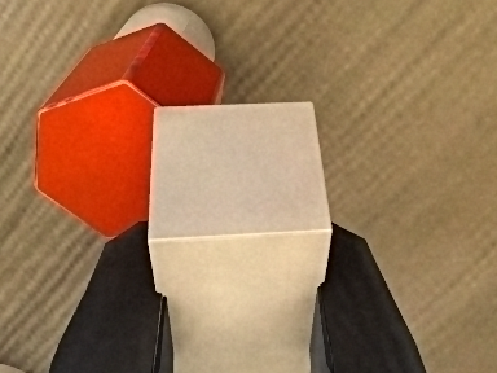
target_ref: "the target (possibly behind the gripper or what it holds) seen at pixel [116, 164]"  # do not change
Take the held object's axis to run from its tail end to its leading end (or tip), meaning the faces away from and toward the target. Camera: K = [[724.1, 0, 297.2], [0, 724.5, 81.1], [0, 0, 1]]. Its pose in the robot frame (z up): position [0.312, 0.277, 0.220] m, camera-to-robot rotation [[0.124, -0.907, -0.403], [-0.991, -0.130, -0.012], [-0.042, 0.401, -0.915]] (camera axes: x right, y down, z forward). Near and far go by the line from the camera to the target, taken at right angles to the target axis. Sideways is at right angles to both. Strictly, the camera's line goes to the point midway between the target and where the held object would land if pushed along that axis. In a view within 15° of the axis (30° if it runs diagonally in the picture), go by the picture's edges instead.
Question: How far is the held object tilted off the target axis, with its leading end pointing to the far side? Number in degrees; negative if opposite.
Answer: -17.2
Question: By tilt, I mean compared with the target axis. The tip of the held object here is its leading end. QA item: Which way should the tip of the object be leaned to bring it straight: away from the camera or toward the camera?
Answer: The tip should be leaned 17.2° away from the camera.
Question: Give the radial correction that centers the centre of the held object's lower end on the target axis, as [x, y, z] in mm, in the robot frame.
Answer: [-3.4, 29.9, 0.0]
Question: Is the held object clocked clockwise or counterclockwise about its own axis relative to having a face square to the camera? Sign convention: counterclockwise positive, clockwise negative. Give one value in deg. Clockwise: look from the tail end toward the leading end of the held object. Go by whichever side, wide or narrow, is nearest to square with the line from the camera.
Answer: -1.3
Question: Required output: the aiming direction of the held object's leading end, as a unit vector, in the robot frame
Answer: [0.34, 0.18, -0.92]
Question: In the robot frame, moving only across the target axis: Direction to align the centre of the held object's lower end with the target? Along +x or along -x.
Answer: -x
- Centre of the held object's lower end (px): [235, 202]
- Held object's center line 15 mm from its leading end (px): [238, 263]
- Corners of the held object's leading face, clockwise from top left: [153, 105], [313, 99], [295, 274], [175, 282]
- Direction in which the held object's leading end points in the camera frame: [-0.10, -0.70, 0.70]
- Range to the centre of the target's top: 17.8 cm
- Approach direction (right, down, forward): [0.04, -0.40, 0.92]
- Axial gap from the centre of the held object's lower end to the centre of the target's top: 15 mm
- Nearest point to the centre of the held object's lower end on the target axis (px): [98, 198]
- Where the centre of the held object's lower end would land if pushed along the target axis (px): [243, 167]
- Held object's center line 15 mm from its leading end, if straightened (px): [226, 244]
